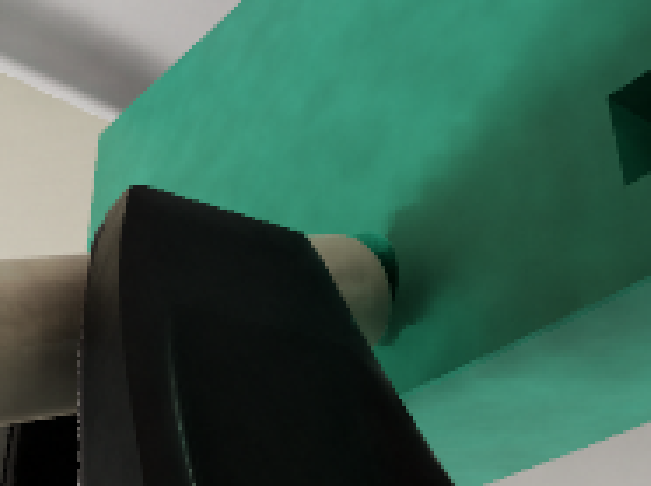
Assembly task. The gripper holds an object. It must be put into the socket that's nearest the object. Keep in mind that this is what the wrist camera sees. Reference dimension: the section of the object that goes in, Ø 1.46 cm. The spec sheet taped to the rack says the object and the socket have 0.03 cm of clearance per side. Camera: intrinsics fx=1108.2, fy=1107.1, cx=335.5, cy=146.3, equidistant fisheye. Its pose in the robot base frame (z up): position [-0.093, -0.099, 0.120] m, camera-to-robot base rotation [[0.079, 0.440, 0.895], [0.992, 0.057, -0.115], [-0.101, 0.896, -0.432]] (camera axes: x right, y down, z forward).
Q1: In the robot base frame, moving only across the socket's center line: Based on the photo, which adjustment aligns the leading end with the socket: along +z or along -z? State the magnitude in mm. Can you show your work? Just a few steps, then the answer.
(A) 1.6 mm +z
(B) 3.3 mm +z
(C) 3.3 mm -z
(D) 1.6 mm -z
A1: Move down in the image ≈ -0.4 mm, along [0.28, -0.26, 0.92]
Move farther from the camera ≈ 3.2 mm, along [0.67, -0.64, -0.38]
z: -0.4 × 0.92 + 3.2 × -0.38 = -1.6 mm
Answer: D
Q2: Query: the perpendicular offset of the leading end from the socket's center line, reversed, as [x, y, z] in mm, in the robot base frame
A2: [2.1, -2.0, -1.6]
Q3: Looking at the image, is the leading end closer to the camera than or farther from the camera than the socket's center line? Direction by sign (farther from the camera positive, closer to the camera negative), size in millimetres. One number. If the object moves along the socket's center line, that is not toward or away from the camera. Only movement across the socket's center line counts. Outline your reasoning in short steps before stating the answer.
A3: Leading end at (353, 295), socket at (355, 293)
Gap along the axis ≈ 2.5 mm
Pushed straight in, it lands at (369, 301)
Its miss has a component of 16.4 px closer to the camera
Scale that way ≈ 5.04 px/mm
Offset = 16.4 / 5.04 = 3.3 mm
Answer: -3.3
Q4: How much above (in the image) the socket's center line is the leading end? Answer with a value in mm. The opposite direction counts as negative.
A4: -0.4
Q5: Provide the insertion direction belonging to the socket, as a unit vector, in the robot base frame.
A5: [0.69, 0.72, 0.00]
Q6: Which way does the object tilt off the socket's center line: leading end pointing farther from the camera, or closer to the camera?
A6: Farther
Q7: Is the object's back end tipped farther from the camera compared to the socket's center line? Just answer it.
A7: No
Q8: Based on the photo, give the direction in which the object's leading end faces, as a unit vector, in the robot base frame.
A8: [0.71, 0.60, -0.38]
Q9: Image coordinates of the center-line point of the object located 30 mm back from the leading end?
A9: (143, 324)
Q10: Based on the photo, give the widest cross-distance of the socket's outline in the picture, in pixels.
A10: 128 px
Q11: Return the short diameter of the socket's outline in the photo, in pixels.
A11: 75 px
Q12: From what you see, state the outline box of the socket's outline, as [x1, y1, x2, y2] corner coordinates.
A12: [315, 232, 398, 355]
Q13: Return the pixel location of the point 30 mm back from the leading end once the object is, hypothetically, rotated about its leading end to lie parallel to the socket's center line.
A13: (126, 214)
